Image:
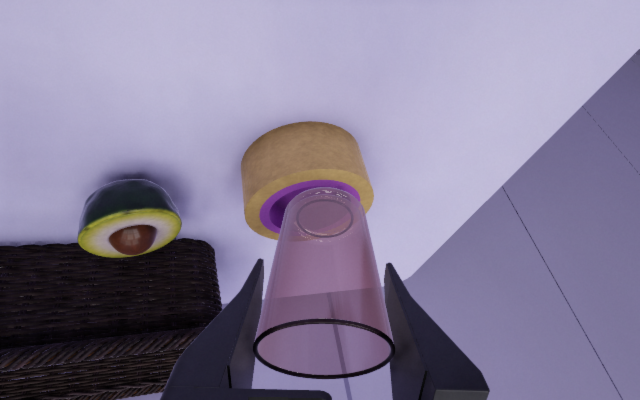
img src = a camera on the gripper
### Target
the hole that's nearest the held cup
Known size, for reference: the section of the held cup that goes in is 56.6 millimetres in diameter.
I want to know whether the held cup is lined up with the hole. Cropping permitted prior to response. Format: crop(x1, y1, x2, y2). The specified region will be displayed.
crop(160, 100, 460, 400)
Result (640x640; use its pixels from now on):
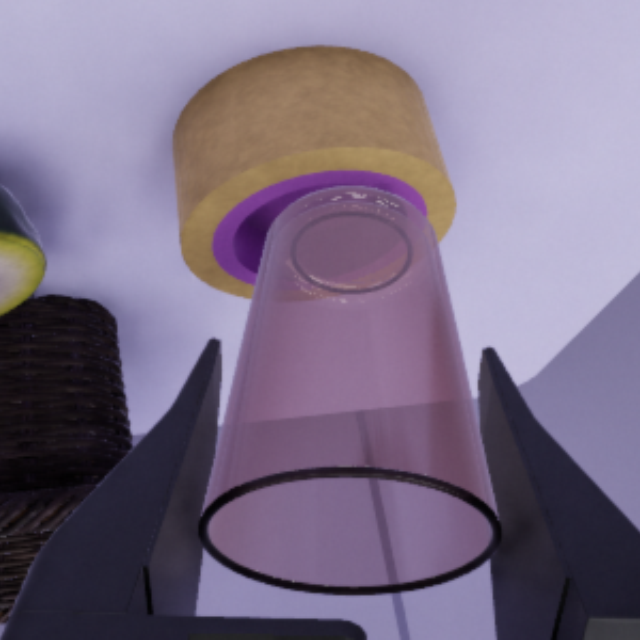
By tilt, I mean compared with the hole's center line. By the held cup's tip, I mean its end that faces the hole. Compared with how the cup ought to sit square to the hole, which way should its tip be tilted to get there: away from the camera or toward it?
Toward it
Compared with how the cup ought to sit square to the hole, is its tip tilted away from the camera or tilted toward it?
Away from the camera
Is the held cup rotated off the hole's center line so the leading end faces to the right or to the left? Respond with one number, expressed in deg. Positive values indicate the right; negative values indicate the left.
+10
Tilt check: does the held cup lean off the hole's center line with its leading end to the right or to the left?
right
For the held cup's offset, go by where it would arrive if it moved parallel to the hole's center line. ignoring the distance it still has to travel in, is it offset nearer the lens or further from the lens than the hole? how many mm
nearer the lens, 5.6 mm
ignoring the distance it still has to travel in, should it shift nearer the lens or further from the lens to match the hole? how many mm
further from the lens, 5.6 mm
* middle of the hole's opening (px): [321, 236]
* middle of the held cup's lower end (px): [351, 240]
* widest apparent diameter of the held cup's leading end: 160 px
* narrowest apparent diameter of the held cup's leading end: 108 px
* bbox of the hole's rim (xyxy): [232, 183, 407, 281]
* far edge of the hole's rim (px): [331, 277]
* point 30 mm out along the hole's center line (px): [338, 318]
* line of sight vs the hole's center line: 59°
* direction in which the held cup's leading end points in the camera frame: [0.02, -0.71, 0.70]
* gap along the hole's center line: 7.3 mm
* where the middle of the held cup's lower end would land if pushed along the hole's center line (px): [347, 221]
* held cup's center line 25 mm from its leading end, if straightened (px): [367, 311]
